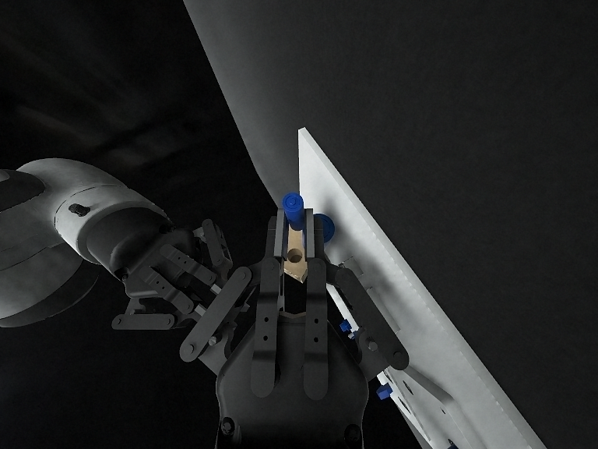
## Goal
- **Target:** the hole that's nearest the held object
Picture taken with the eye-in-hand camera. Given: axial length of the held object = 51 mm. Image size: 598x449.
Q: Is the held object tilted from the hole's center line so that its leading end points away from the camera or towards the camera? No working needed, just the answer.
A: away

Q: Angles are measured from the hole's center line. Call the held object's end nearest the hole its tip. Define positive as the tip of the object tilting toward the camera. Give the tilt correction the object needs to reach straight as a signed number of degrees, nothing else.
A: 9.2

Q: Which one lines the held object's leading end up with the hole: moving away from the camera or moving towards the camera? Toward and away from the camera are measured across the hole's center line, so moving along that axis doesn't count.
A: towards
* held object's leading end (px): (297, 224)
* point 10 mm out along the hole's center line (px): (294, 253)
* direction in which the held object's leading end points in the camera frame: [0.06, 0.29, 0.96]

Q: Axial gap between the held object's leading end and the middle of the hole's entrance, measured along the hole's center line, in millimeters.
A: Can't tell exactly at this size: probably 68 to 92 mm. A closer look would help.
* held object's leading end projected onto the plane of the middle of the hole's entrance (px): (302, 249)
